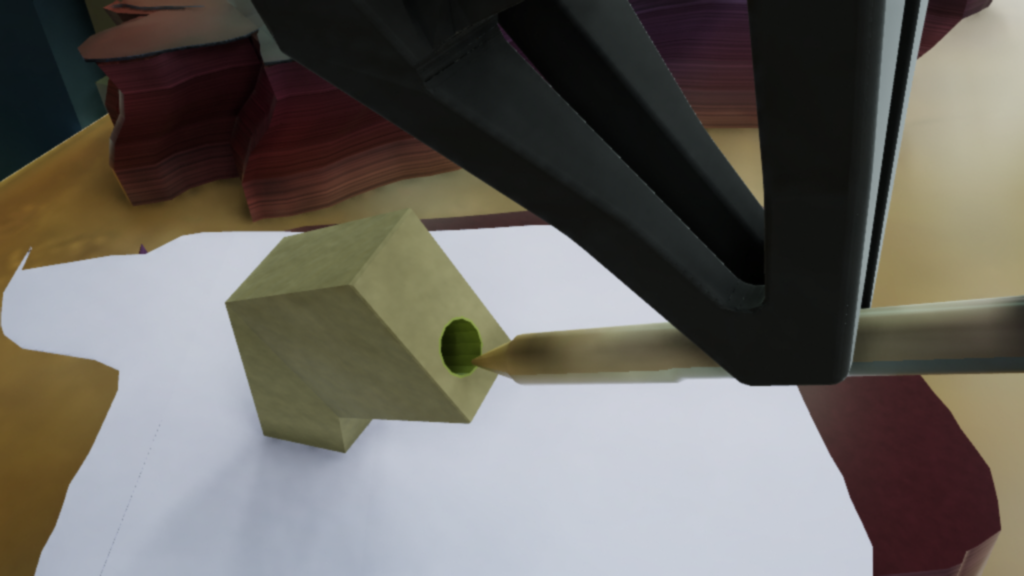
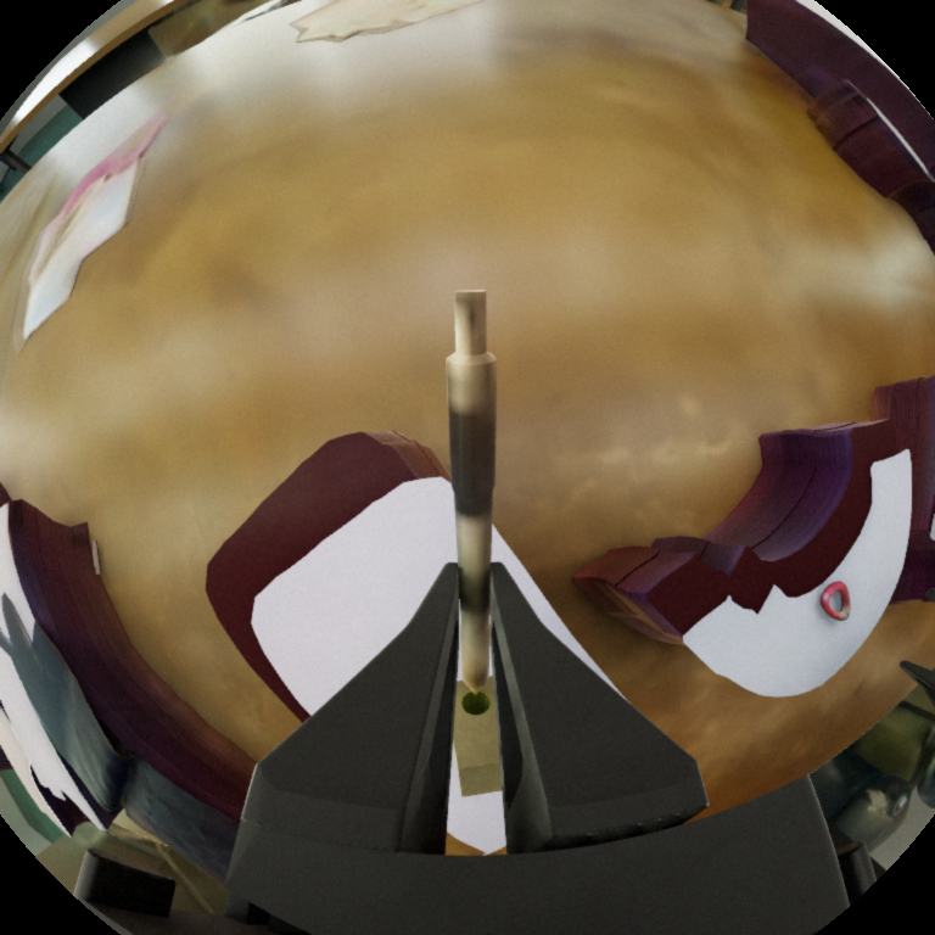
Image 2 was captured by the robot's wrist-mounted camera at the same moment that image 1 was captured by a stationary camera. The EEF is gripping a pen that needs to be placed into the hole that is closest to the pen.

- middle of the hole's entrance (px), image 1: [461, 346]
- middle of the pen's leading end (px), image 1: [473, 362]
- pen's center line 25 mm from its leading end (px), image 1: [574, 356]
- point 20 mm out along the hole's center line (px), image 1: [541, 343]
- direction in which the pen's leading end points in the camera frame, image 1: [-0.74, 0.10, 0.67]
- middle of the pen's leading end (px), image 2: [475, 693]
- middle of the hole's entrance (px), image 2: [475, 702]
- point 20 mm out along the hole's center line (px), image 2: [475, 676]
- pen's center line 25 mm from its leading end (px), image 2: [475, 660]
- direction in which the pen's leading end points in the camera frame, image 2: [0.02, 0.87, 0.49]
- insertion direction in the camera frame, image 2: [0.02, 0.88, 0.48]
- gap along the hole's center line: 0.7 mm
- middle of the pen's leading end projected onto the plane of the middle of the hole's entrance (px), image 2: [475, 694]
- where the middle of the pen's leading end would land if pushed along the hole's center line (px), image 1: [470, 362]
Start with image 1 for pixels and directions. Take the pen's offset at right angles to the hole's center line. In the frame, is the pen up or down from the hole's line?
It's down from the line in the frame.
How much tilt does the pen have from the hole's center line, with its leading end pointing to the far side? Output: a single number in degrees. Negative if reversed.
1
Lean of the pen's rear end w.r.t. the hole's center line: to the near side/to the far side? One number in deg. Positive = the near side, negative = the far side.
1
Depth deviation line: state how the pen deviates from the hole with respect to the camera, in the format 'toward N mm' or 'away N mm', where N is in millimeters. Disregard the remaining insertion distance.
away 2.4 mm
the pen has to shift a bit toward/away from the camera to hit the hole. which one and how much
toward, 2.4 mm
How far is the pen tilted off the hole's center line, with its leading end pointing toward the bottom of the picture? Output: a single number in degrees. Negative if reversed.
1
